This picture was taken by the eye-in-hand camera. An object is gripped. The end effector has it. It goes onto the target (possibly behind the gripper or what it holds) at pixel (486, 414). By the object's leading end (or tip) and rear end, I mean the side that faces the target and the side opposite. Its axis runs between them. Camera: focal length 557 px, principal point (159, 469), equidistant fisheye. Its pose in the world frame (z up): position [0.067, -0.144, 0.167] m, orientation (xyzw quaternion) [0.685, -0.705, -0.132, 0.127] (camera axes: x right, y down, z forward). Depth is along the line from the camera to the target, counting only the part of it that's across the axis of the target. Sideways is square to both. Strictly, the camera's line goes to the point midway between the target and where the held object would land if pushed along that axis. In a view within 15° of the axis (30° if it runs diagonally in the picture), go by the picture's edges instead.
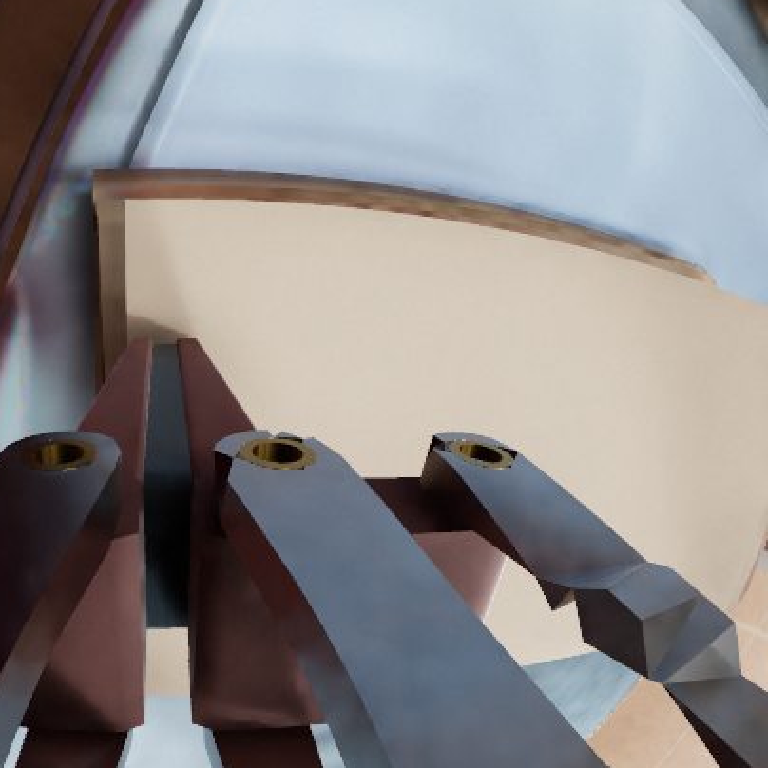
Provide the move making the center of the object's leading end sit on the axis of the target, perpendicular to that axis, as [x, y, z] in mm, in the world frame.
[7.8, 17.7, 0.0]

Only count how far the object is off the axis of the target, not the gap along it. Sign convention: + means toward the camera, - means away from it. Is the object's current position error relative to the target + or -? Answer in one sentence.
The error is -.

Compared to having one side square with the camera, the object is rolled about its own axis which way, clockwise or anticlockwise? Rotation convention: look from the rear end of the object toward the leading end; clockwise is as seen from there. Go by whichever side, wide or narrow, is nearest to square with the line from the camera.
anticlockwise

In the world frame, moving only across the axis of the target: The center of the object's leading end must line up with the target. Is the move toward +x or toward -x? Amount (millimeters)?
7.8 mm +x

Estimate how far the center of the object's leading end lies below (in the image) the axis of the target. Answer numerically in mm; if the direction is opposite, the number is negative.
0.4
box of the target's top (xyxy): [107, 203, 711, 596]
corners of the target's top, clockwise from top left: (107, 203), (711, 276), (657, 549), (127, 596)

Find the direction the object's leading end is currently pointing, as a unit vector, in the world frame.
[-0.03, -0.01, -1.00]
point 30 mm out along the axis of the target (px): (540, 445)
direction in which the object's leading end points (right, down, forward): [0.02, -0.34, 0.94]

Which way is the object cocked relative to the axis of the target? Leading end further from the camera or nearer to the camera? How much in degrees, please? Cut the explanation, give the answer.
1.4° further
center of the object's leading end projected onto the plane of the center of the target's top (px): (524, 438)

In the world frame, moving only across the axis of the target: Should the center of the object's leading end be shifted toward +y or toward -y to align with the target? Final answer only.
+y
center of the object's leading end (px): (599, 483)

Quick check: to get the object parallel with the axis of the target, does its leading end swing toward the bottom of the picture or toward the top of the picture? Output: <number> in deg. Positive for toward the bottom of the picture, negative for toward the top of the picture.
-1.1

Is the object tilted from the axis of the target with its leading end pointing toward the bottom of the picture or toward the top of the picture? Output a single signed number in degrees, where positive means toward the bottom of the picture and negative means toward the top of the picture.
1.1
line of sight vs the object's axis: 48.1°

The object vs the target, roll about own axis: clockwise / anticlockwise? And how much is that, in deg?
1.2° clockwise

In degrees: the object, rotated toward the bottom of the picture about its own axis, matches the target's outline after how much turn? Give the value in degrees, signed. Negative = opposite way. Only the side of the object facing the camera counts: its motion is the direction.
1.2
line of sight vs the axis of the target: 36.1°
